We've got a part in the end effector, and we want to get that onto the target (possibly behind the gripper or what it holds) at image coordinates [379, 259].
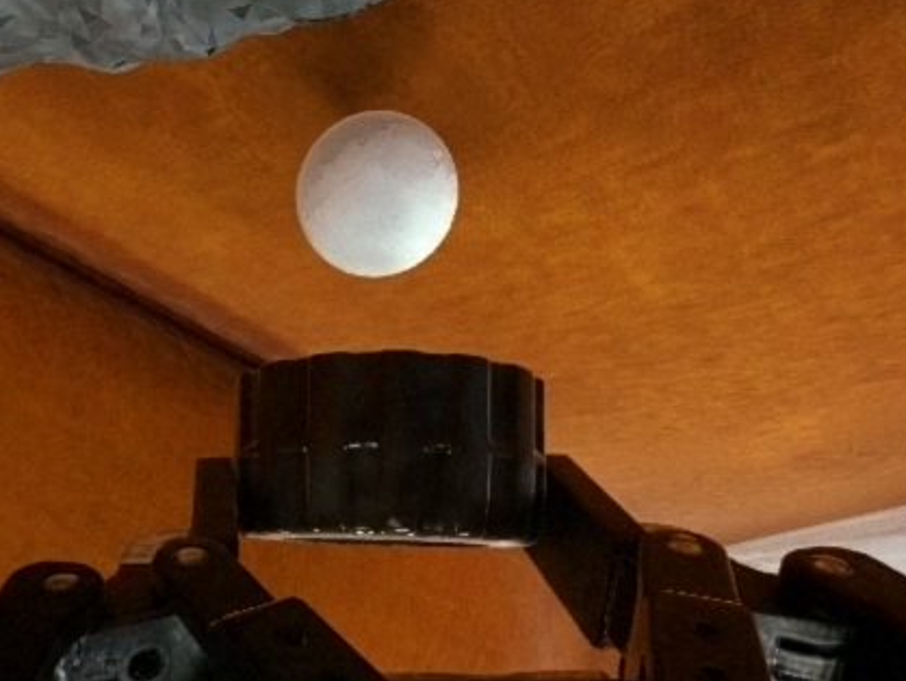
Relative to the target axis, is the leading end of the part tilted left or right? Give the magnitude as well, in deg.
Right, 4°
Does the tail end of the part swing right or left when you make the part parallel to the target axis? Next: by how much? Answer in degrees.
Right, 4°
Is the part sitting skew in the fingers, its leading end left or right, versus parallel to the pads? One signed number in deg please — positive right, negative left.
3
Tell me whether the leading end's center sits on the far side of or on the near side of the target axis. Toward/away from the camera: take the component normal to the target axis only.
Near side
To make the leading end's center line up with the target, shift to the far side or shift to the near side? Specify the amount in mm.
Far side, 2.7 mm
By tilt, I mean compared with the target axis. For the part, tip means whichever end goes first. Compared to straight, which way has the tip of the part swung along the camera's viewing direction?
Toward the camera
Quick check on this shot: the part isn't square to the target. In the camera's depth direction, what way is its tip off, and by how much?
Toward the camera, 15°
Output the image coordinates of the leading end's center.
(384,386)
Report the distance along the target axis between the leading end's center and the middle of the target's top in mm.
33.6 mm
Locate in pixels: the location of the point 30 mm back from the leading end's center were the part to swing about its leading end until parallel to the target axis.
(392,527)
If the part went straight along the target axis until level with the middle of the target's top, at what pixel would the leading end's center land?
(376,252)
